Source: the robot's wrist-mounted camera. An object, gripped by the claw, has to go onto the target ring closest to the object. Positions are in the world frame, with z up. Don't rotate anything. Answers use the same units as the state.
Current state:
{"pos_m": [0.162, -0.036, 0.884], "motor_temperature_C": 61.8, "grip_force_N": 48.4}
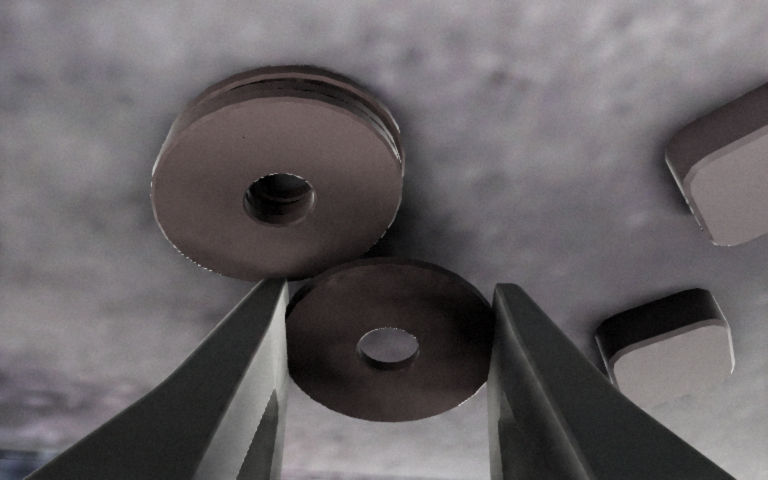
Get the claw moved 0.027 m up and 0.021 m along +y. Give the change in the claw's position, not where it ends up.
[0.000, 0.021, 0.027]

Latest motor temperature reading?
61.8 C
